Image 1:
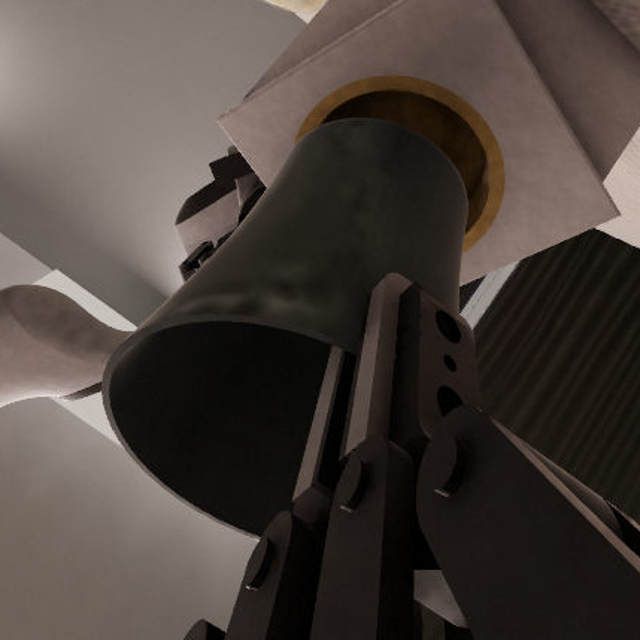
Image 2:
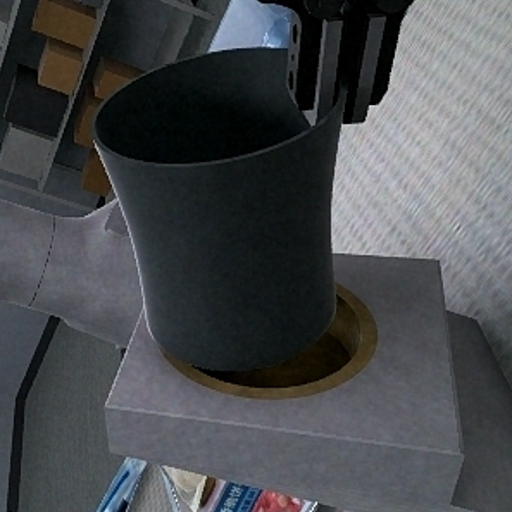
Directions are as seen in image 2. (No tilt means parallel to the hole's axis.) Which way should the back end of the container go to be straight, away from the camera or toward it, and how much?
Away from the camera, 4 degrees.
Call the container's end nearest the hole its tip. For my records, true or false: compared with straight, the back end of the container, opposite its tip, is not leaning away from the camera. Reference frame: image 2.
True
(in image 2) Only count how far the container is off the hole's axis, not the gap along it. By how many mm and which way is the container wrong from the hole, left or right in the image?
10.5 mm left
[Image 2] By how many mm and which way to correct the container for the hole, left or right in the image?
10.5 mm right
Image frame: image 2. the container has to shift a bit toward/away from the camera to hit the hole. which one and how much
toward, 1.1 mm
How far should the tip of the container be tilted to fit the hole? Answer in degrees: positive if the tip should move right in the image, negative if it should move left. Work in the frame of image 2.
-6°
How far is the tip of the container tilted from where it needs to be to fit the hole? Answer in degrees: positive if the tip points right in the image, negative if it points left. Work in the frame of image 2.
+6°
